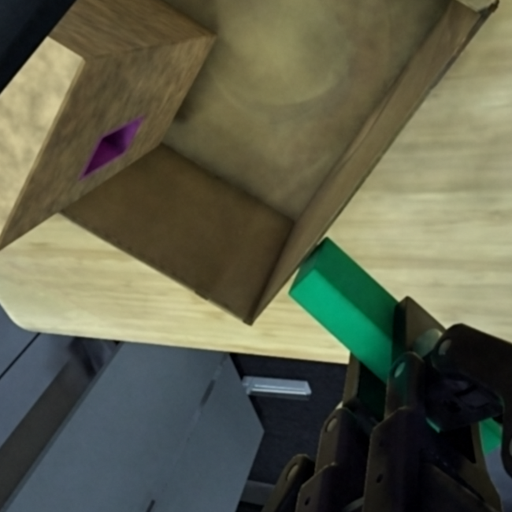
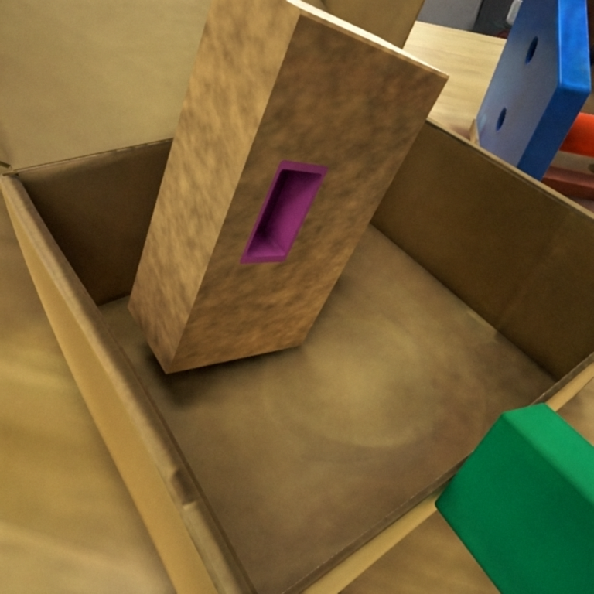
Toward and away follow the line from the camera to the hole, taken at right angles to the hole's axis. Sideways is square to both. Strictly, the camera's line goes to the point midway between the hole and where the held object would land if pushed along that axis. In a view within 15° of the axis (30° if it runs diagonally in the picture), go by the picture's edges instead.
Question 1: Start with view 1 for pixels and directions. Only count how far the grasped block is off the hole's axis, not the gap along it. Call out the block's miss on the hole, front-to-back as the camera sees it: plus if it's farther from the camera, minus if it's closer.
+4.8 mm
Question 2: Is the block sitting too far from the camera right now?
Yes
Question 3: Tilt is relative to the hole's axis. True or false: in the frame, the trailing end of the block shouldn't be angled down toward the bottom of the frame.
True
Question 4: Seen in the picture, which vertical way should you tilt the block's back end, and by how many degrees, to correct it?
Up, 11°
